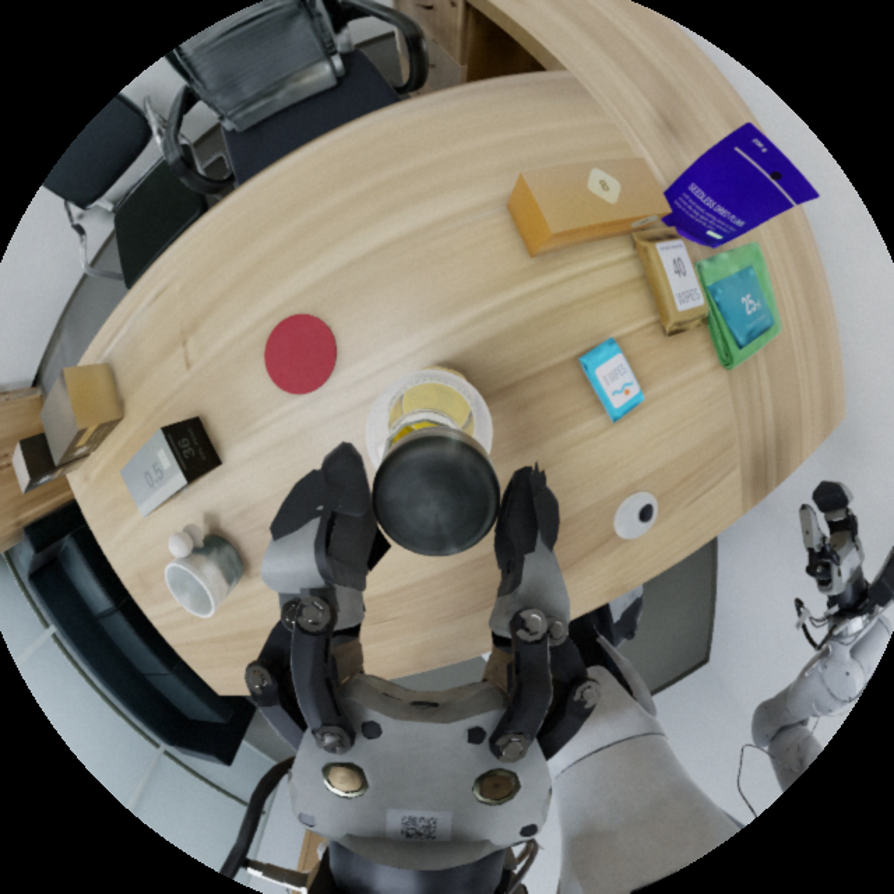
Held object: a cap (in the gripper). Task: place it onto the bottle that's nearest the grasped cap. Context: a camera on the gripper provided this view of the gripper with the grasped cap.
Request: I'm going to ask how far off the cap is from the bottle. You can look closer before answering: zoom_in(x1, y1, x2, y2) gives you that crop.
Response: zoom_in(360, 390, 550, 580)
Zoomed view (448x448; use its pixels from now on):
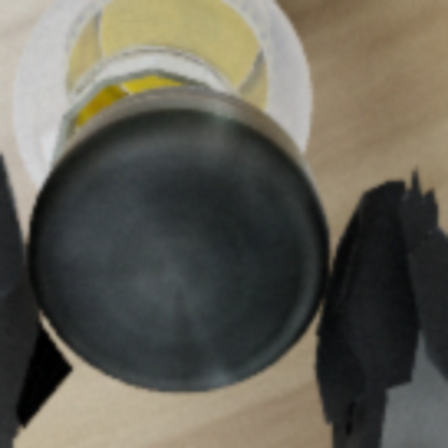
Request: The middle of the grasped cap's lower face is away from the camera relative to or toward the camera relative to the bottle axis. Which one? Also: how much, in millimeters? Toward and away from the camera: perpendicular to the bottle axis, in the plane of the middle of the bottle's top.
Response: away, 1.5 mm
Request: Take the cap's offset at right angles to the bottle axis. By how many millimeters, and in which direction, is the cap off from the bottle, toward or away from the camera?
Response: 1.5 mm away from the camera
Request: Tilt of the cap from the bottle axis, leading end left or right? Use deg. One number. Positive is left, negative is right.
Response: -1
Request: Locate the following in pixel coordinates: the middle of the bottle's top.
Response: [151, 169]
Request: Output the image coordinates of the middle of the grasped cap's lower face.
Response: [182, 218]
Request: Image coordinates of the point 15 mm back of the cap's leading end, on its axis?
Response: [178, 259]
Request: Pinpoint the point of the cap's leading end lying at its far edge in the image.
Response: [165, 336]
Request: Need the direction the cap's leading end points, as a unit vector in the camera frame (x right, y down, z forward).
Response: [0.01, -0.26, 0.97]
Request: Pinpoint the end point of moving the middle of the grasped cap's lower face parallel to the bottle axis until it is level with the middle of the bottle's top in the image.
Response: [184, 181]
